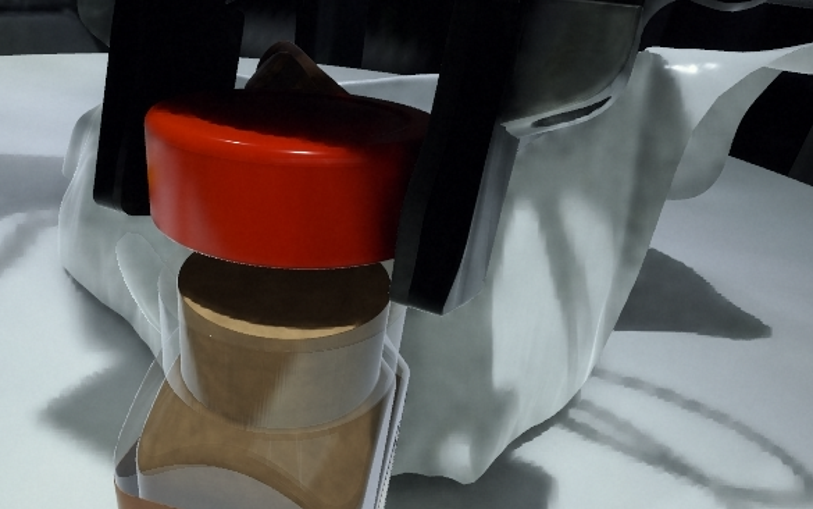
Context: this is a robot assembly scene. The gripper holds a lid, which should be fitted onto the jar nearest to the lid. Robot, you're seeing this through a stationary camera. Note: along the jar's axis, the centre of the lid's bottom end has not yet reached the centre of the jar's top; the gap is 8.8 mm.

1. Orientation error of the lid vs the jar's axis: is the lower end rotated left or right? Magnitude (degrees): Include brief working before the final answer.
Lower end at [300, 208]
10 mm back along its center line: [302, 146]
If it were straight, that would be at [305, 147]
The difference has a component of 2.5 px left
At about 6.69 px/mm, that's 2.5 / 6.69 = 0.4 mm
Its top leans asin(0.4 / 10) = 2° that way, so its lower end points right
Answer: right, 2°
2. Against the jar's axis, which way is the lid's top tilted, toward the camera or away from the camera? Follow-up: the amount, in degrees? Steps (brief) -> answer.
If it were straight, the lid would be seen about 66° from end-on
It's seen about 69° from end-on
Its top leans 69 - 66 = 3° away from the camera, so its lower end points toward the camera
Answer: away, 3°
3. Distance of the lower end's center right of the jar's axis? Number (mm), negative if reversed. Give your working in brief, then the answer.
Lower end at [300, 208], jar at [288, 274]
Gap along the axis ≈ 8.8 mm
Pushed straight on, it lands at [297, 256]
Its miss has a component of 8.5 px right
Scale that way ≈ 6.26 px/mm
Offset = 8.5 / 6.26 = 1.4 mm
Answer: 1.4
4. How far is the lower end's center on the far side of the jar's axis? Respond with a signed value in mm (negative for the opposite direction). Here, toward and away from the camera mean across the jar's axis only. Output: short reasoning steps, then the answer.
Lower end at [300, 208], jar at [288, 274]
Gap along the axis ≈ 8.8 mm
Pushed straight on, it lands at [297, 256]
Its miss has a component of 18.4 px away from the camera
Scale that way ≈ 3.13 px/mm
Offset = 18.4 / 3.13 = 5.9 mm
Answer: 5.9
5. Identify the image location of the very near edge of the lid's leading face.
[297, 272]
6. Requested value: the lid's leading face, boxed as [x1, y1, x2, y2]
[151, 168, 440, 270]
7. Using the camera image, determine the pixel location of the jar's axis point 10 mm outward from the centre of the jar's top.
[291, 216]
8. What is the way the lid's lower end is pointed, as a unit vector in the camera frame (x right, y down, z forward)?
[-0.08, 0.91, 0.41]
